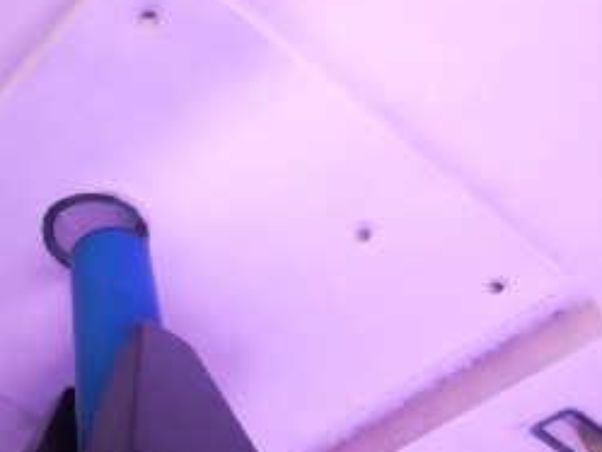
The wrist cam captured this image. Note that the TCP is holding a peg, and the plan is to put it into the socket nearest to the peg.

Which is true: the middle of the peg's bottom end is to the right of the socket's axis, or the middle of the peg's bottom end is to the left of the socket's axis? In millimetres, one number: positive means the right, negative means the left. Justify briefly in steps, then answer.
Leading end at (109, 255), socket at (95, 235)
Gap along the axis ≈ 5.4 mm
Pushed straight in, it lands at (112, 236)
Its miss has a component of 17.0 px to the right
Scale that way ≈ 4.95 px/mm
Offset = 17.0 / 4.95 = 3.4 mm
Final answer: +3.4

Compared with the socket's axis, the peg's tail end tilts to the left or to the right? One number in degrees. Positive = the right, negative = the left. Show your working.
Leading end at (109, 255)
20 mm back along its center line: (119, 342)
If it were straight, that would be at (99, 340)
The difference has a component of 20.7 px to the right
At about 5.88 px/mm, that's 20.7 / 5.88 = 3.5 mm
Its tail end leans asin(3.5 / 20) = 10° that way, so its leading end points to the left
Final answer: +10

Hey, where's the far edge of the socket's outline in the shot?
(90, 266)

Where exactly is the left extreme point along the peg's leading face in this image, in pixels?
(69, 254)
